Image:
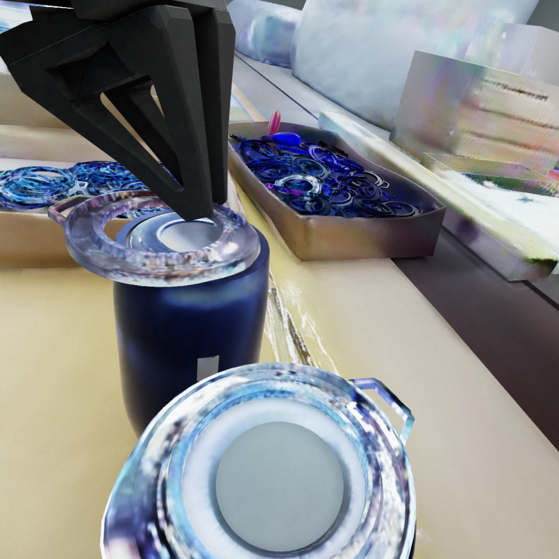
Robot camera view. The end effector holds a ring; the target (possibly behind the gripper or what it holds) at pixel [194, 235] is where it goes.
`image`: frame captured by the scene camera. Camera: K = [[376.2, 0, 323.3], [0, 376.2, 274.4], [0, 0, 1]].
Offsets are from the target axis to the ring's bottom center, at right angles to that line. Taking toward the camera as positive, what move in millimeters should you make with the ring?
-19.3 mm

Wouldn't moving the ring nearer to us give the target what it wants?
No

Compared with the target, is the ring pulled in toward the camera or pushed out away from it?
Pulled in

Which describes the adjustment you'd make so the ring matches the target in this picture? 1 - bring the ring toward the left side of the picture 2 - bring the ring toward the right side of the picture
2
